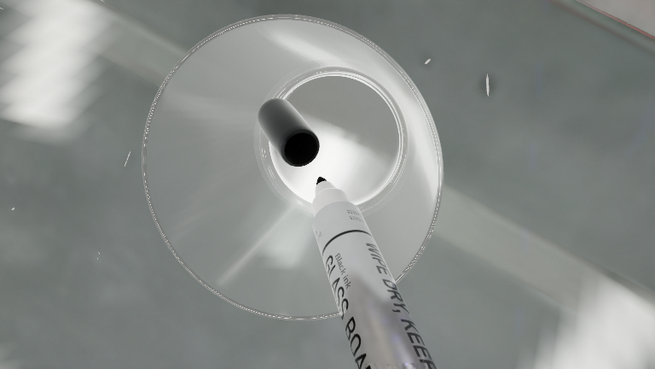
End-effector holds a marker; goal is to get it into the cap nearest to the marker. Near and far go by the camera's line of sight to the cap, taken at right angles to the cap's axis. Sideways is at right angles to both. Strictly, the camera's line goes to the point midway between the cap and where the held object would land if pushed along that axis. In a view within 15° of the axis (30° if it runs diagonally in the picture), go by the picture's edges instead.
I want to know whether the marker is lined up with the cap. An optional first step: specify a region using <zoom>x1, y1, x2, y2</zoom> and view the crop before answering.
<zoom>260, 90, 400, 230</zoom>
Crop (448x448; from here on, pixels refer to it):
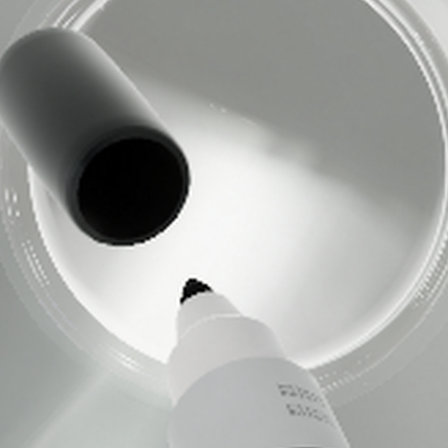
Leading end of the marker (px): x=191, y=283
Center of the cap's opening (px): x=130, y=189
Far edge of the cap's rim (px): x=159, y=227
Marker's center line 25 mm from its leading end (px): x=249, y=426
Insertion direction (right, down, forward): [-0.36, -0.48, 0.80]
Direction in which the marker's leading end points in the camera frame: [-0.24, -0.56, 0.79]
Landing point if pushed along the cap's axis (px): x=144, y=220
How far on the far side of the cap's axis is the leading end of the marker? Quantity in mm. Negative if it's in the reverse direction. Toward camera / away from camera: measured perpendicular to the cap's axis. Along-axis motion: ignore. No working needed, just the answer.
4.7
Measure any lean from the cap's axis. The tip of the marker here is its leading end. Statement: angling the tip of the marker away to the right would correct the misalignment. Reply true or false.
false
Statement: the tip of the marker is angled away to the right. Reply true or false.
true
